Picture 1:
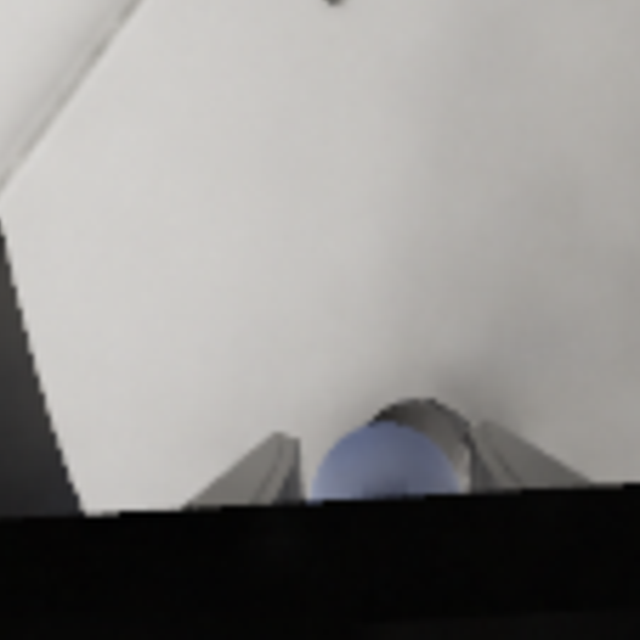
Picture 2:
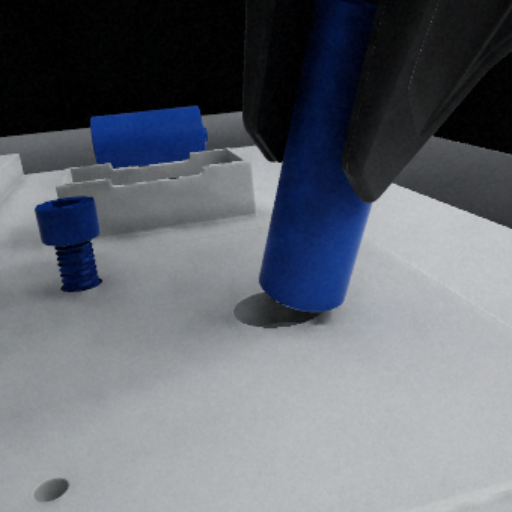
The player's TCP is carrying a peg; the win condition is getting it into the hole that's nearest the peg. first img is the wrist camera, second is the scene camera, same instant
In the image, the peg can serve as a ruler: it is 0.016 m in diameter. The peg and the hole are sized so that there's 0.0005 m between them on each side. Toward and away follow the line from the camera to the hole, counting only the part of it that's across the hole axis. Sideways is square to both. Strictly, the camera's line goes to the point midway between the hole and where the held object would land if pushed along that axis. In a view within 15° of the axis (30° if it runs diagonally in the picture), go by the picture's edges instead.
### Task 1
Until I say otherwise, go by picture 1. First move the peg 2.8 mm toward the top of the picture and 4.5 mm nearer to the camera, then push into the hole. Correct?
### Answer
Not yet. That move goes the wrong way. Tilt the peg's rear end 10° toward the top of the picture and 15° further from the camera, pivoting on its leading end. Move the peg 2.8 mm toward the top of the picture and 4.5 mm further from the camera. Then slide it straight in.
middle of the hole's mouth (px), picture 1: [418, 491]
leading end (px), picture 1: [385, 509]
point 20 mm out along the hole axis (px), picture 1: [490, 525]
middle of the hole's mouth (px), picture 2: [279, 306]
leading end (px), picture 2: [301, 288]
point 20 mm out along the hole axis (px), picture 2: [269, 203]
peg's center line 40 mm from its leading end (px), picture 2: [356, 64]
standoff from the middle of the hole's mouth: 4.5 mm
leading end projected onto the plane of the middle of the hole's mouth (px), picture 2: [303, 310]
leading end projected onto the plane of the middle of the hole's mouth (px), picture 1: [372, 502]
